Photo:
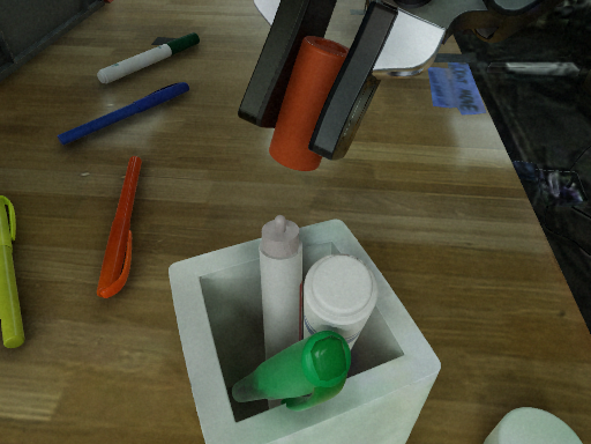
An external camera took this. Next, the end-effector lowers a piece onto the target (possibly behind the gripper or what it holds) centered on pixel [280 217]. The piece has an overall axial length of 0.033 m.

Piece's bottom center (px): (294, 157)
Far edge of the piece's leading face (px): (292, 144)
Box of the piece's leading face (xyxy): [268, 143, 319, 171]
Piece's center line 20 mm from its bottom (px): (315, 93)
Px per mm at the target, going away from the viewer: 2.2
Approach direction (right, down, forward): [0.00, 0.72, 0.69]
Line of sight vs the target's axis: 47°
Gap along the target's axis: 16.8 mm
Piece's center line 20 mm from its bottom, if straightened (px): (294, 94)
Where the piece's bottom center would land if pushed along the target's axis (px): (294, 199)
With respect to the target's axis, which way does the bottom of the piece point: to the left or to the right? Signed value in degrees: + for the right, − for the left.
-17
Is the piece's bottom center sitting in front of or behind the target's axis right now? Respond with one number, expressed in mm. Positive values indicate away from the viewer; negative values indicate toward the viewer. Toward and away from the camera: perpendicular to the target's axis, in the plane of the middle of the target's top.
8.1
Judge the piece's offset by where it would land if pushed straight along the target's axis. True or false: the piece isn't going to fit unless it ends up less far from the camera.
True
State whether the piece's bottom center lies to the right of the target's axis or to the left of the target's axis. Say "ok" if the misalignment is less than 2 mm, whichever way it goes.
Right
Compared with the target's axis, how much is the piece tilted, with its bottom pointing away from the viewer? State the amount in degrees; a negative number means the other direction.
-7
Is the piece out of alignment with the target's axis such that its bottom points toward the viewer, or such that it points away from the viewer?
Toward
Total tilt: 18°
